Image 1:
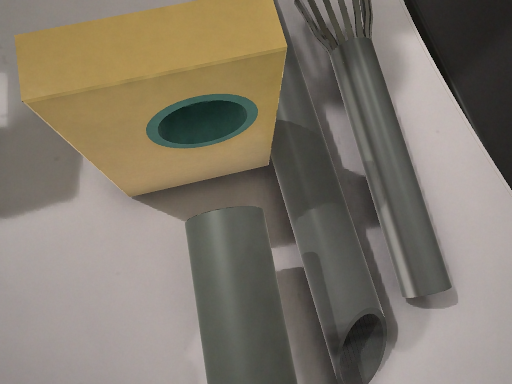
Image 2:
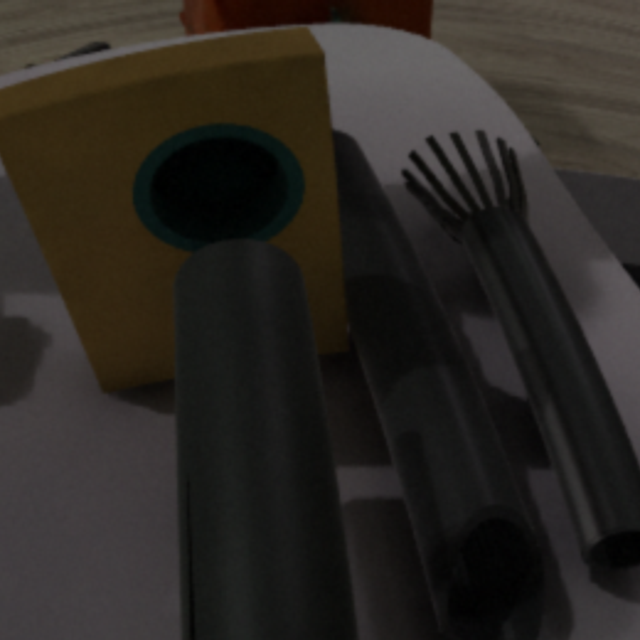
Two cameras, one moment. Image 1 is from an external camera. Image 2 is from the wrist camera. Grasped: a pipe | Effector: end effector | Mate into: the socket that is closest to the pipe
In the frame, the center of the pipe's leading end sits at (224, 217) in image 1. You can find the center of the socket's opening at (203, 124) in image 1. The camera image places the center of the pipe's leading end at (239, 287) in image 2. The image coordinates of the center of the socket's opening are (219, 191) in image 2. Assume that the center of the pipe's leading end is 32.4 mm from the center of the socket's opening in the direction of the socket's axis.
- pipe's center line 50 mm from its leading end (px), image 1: (250, 370)
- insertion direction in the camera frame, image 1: [-0.24, -0.94, 0.25]
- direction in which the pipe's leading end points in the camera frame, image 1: [-0.18, -0.95, 0.26]
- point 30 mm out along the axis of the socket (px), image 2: (233, 255)
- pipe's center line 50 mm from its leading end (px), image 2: (253, 446)
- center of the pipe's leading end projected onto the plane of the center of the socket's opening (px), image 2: (223, 216)
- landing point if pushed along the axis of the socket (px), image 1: (204, 133)
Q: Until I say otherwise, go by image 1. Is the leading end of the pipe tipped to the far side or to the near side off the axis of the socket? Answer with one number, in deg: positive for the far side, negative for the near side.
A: 0
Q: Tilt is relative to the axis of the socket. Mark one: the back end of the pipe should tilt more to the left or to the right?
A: right
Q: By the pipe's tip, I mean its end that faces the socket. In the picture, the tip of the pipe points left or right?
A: right
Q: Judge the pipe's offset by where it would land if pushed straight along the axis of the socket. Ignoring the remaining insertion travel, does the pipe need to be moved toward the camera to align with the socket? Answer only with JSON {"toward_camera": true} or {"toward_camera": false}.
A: {"toward_camera": true}
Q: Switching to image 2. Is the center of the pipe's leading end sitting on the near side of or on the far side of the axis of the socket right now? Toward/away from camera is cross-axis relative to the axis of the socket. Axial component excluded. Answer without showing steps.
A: far side
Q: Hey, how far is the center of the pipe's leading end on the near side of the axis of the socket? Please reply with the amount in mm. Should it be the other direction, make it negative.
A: -7.5
